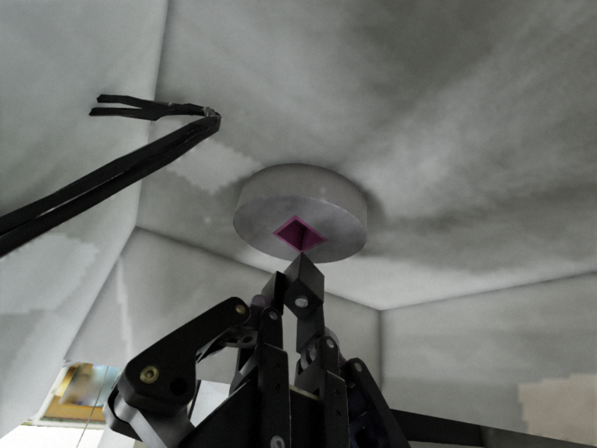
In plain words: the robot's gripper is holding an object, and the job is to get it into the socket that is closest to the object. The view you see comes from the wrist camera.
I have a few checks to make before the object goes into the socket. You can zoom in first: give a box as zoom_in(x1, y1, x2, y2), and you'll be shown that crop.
zoom_in(190, 200, 360, 370)
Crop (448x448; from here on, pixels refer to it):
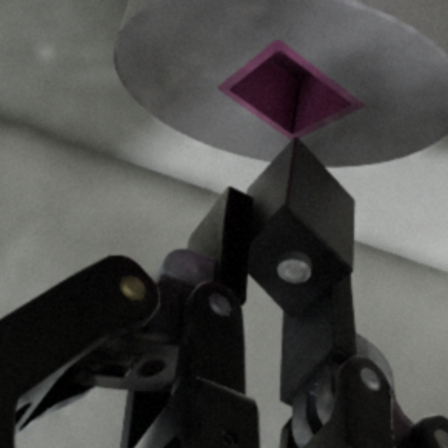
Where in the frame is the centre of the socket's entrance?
[286, 96]
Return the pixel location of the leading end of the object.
[297, 193]
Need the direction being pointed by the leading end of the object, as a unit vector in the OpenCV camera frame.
[0.10, -0.53, 0.84]
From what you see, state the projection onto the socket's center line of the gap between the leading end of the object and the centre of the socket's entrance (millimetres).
15 mm
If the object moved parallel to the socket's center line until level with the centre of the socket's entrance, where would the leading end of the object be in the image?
[305, 142]
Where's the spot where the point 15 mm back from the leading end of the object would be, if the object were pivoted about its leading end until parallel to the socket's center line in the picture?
[290, 248]
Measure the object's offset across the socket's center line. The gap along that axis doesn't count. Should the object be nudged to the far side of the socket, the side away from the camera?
No
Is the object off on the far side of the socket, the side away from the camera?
Yes
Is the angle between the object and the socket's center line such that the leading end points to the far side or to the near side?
Far side
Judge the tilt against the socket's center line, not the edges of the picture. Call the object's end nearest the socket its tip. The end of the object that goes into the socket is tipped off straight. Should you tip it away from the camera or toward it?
toward
